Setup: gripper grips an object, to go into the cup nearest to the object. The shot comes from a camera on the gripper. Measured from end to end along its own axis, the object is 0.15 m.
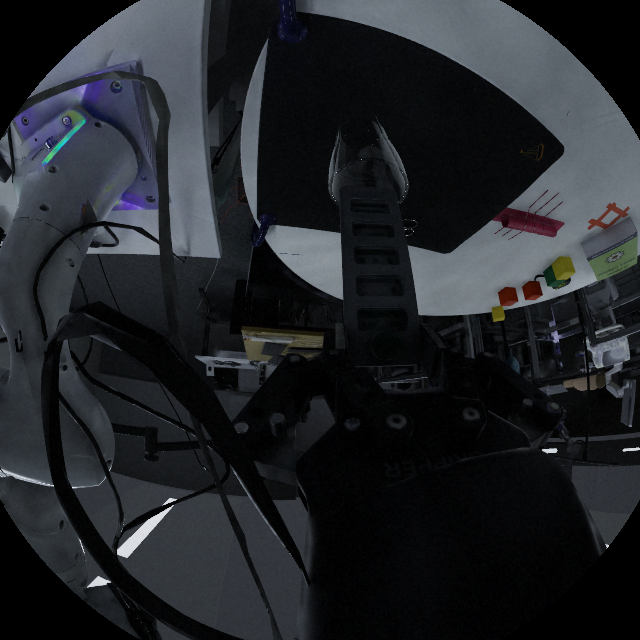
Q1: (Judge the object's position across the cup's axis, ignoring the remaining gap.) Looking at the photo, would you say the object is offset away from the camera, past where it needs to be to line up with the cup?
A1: No
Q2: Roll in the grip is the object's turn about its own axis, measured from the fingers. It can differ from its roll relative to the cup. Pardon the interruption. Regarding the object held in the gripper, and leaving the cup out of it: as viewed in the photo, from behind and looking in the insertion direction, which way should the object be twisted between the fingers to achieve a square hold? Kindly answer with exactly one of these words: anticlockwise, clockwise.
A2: anticlockwise
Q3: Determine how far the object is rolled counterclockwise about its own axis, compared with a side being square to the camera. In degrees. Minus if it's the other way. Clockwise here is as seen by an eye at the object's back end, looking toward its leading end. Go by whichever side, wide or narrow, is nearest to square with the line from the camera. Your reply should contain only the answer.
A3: -14
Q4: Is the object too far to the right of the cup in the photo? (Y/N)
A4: N
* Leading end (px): [366, 188]
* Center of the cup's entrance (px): [368, 189]
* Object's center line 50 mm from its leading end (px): [373, 231]
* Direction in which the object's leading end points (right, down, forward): [0.01, -0.95, 0.31]
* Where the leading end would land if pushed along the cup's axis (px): [364, 175]
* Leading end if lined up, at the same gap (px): [370, 201]
